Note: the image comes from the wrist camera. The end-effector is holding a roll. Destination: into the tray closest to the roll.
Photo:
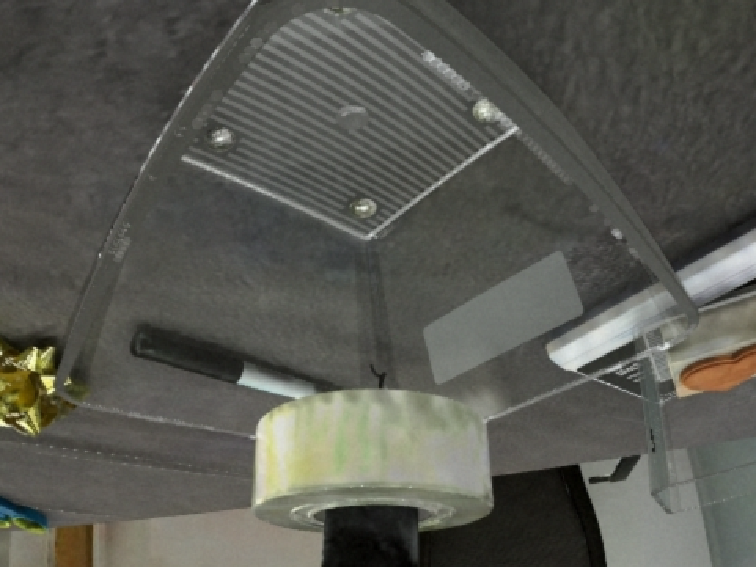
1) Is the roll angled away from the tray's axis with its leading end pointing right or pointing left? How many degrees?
right, 4°

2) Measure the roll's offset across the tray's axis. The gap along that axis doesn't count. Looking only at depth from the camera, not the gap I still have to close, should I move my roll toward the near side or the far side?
Toward the near side.

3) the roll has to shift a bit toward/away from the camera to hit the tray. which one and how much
toward, 30 mm
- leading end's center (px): (371, 435)
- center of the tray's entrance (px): (372, 351)
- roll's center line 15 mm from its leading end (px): (372, 498)
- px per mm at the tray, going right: 5.5
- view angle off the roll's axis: 70°
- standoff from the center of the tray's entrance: 6 mm
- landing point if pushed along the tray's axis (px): (369, 413)
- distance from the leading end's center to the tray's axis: 30 mm
